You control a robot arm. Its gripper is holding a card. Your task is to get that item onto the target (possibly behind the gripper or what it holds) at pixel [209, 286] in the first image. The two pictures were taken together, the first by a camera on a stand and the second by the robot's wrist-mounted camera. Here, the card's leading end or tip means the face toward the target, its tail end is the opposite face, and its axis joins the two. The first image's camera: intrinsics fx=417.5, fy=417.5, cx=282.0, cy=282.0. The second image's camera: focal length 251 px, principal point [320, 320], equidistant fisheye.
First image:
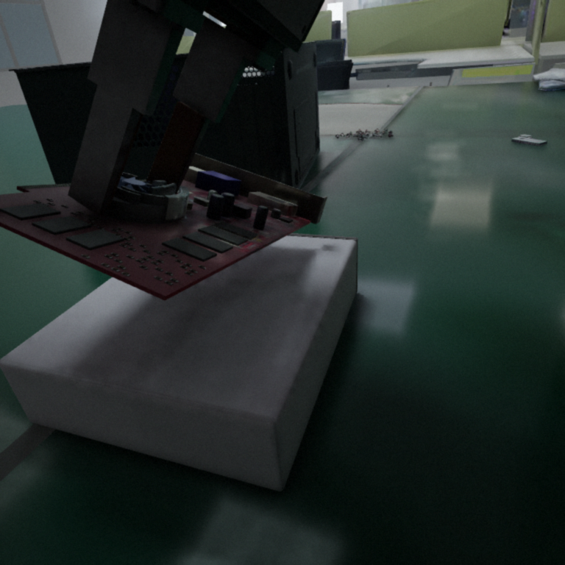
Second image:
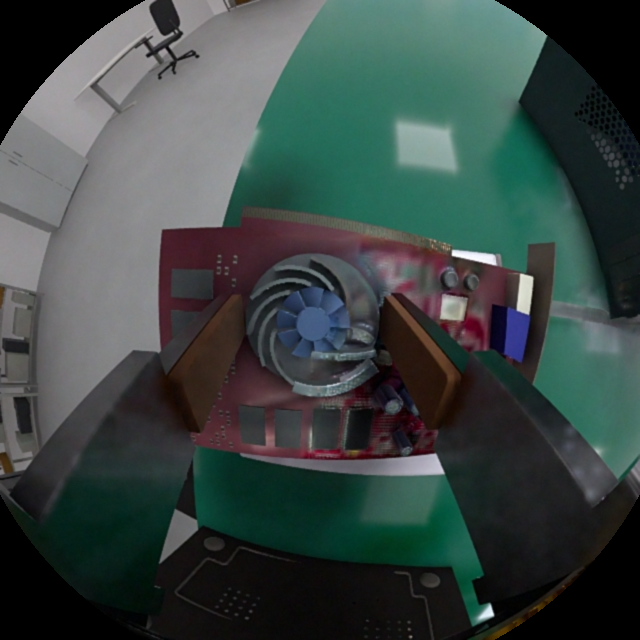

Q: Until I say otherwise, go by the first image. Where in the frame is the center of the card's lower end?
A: [180, 213]

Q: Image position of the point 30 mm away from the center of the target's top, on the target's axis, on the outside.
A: [201, 241]

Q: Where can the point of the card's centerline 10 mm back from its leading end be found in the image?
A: [184, 195]

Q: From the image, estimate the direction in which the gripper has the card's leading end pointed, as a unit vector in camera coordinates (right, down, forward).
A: [-0.26, 0.89, 0.38]

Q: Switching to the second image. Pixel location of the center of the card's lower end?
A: [368, 356]

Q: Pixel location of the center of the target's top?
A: [378, 362]

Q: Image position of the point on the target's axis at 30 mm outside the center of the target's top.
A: [382, 365]

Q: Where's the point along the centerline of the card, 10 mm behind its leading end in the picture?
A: [374, 365]

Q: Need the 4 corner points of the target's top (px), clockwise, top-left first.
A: [252, 246], [501, 254], [491, 470], [239, 457]

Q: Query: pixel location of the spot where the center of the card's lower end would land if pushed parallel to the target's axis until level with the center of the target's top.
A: [366, 354]

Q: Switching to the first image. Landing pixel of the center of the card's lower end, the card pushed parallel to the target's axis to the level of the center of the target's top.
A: [197, 292]

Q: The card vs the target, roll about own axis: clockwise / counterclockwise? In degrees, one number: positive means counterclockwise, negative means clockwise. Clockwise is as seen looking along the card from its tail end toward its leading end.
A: -1

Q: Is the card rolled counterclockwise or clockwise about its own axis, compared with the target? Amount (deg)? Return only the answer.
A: 1° clockwise

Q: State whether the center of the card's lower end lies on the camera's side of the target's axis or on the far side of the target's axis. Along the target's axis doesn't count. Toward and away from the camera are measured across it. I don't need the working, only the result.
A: Camera's side

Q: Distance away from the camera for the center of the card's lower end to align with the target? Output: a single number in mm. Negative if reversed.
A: 3

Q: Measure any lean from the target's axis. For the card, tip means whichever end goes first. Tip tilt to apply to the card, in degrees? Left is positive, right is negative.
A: -21°

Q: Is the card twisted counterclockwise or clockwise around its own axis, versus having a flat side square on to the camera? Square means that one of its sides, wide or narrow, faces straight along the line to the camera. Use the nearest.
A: Clockwise

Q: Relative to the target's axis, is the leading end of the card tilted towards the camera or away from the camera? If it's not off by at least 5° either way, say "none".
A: none

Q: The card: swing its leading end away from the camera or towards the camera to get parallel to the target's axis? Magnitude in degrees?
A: 1° away
